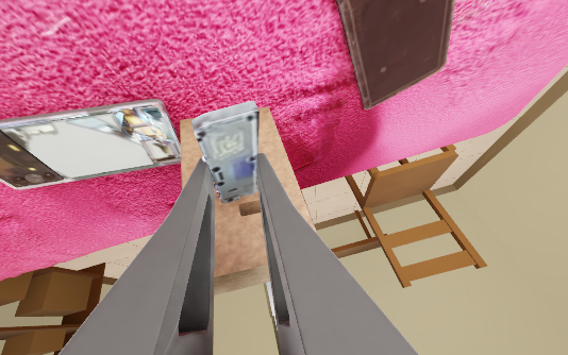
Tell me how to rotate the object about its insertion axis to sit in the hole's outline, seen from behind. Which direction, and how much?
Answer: Clockwise, 7.7 degrees
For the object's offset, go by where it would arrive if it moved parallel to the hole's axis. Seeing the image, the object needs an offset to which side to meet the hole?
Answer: The right
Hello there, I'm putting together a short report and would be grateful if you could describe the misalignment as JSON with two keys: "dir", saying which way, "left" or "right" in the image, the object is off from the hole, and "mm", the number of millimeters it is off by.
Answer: {"dir": "left", "mm": 11}
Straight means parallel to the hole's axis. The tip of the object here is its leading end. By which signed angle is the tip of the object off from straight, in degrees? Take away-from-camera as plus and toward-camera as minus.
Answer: +6.0°
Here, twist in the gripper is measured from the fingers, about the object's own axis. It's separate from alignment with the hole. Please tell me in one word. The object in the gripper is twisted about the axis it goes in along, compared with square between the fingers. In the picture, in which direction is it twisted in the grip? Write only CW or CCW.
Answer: CCW
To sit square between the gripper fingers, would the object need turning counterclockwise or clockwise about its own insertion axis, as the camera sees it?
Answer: Clockwise
